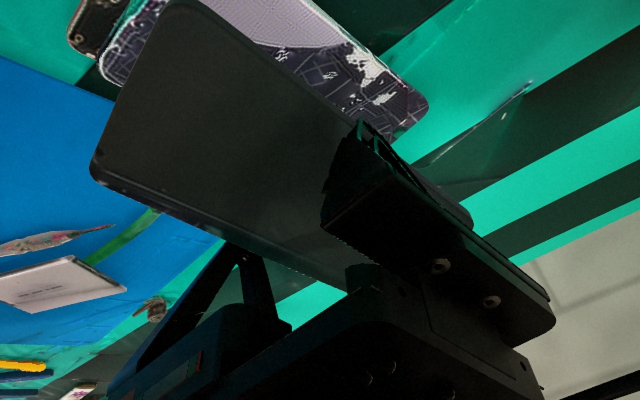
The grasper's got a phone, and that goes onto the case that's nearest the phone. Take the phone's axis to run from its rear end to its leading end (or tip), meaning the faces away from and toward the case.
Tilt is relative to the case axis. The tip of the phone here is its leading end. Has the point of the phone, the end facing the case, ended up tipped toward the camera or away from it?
Away from it

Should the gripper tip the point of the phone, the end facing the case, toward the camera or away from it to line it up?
Toward the camera

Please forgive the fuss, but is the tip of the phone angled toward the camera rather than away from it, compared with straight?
No

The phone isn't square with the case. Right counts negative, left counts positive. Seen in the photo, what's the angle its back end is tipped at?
6.5°

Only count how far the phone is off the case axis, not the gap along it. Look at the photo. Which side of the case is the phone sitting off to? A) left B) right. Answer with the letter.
A
